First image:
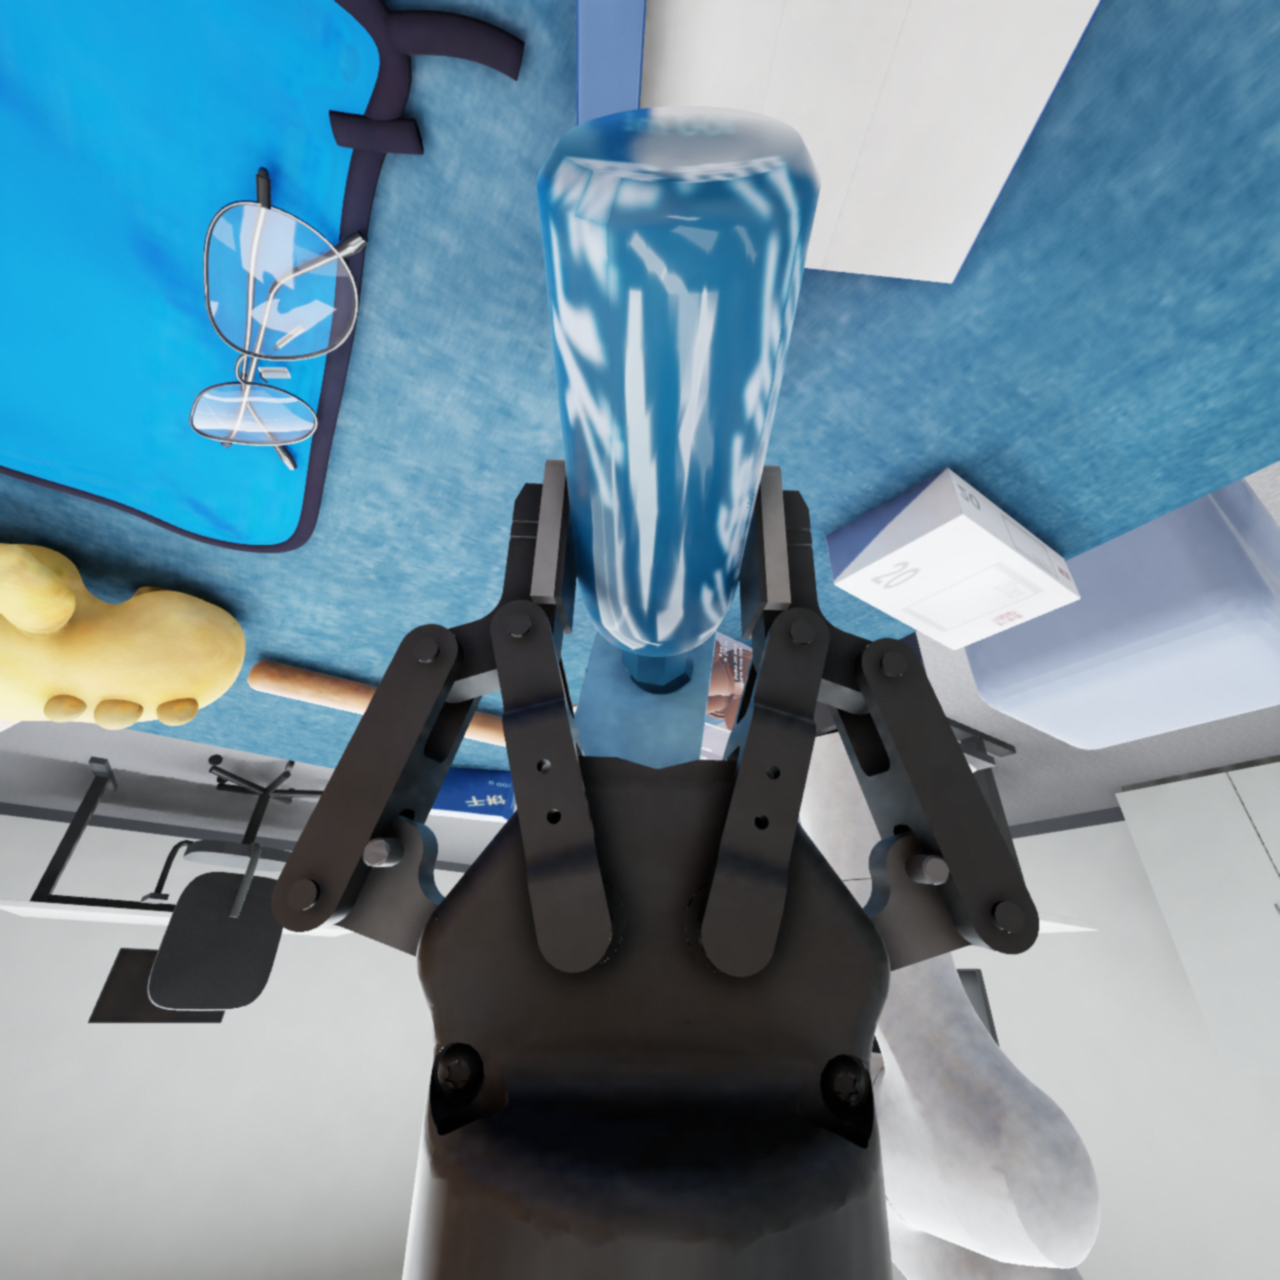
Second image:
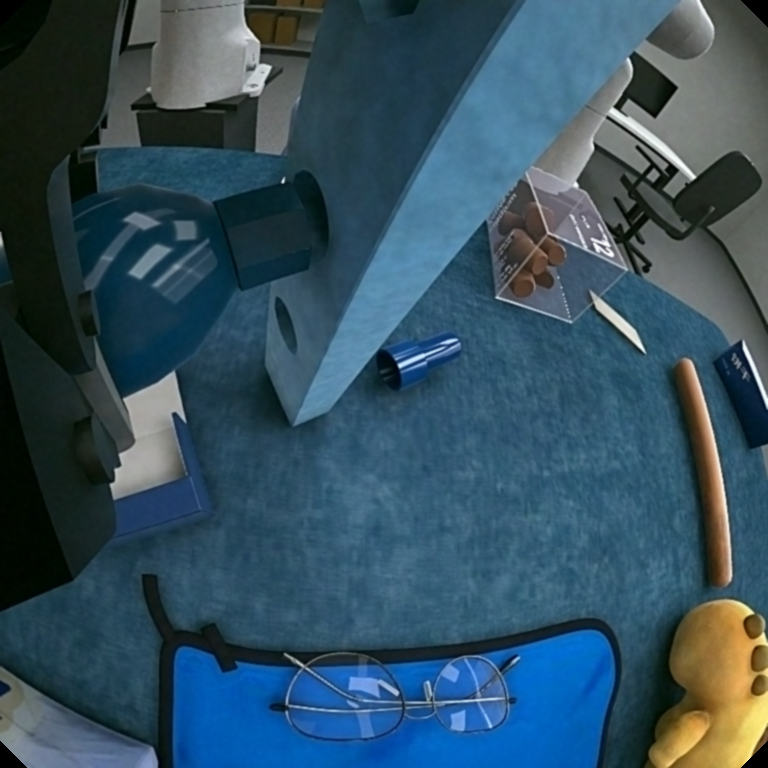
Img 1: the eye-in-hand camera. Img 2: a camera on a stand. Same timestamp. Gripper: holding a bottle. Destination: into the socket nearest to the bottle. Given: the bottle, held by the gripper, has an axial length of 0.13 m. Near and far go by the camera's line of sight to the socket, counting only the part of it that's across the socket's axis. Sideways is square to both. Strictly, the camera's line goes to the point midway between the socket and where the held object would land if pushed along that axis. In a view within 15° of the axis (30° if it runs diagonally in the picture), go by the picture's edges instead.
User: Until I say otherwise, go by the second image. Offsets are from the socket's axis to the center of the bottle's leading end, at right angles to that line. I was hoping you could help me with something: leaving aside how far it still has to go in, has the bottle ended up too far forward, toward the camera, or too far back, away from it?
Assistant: forward

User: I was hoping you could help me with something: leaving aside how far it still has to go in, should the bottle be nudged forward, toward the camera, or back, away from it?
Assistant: back

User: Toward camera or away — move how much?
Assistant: 1.7 mm away from the camera.

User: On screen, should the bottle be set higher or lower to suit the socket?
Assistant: higher

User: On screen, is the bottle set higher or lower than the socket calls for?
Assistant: lower

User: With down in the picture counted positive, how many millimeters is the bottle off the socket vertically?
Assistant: 1.2 mm

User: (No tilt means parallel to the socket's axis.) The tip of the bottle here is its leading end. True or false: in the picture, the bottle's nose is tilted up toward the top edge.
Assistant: True

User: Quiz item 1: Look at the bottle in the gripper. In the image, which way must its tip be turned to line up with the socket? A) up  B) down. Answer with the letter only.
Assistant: B

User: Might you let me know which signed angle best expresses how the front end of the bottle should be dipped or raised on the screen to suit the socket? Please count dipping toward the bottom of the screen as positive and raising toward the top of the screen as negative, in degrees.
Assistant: +3°

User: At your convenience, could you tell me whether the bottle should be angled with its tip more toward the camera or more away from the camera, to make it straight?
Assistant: Away

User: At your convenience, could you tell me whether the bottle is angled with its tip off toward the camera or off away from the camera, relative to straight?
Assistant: Toward
